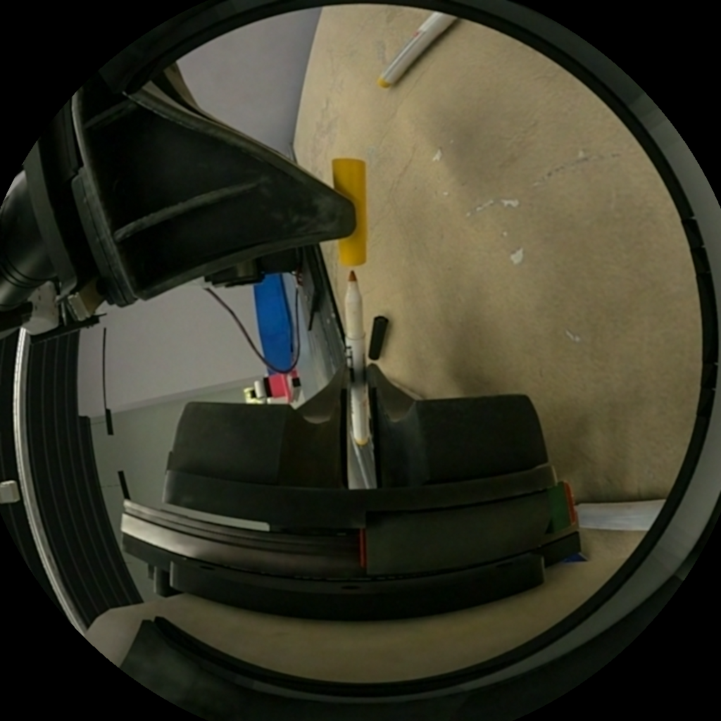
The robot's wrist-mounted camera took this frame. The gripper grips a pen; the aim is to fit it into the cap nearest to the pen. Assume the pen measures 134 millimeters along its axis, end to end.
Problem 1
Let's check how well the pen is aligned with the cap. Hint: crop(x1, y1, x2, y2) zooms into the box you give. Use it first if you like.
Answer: crop(300, 220, 410, 330)
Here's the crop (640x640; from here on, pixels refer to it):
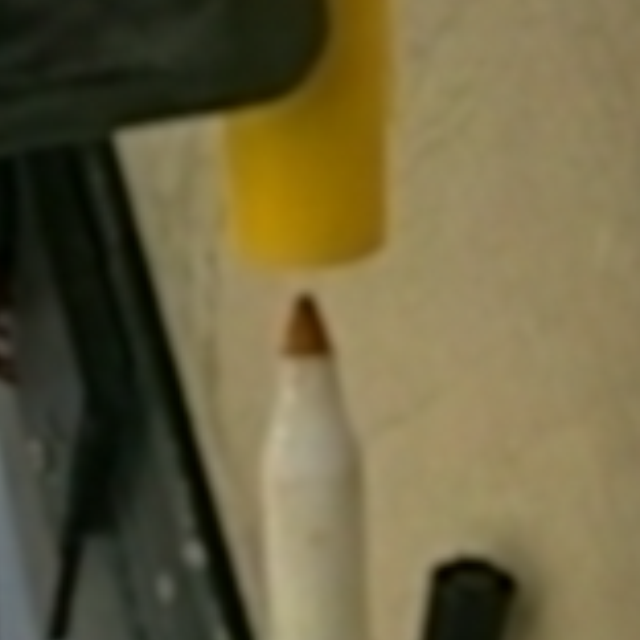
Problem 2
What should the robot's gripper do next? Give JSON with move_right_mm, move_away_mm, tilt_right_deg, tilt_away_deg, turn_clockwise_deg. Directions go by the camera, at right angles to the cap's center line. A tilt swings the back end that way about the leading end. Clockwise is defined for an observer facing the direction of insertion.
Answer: {"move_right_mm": 0.6, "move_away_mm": -2.3, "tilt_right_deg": 0, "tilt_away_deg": -1, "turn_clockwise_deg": 0}
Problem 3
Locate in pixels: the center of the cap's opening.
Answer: (310, 242)
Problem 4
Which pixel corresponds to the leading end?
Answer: (305, 293)
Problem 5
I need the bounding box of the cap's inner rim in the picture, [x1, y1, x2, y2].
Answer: [244, 218, 378, 267]
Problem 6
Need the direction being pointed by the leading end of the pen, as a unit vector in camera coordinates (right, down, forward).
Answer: [-0.03, -0.73, -0.68]
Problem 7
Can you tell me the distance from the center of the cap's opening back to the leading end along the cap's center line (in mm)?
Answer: 4.9 mm
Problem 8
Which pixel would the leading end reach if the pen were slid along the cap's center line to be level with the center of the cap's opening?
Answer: (301, 230)
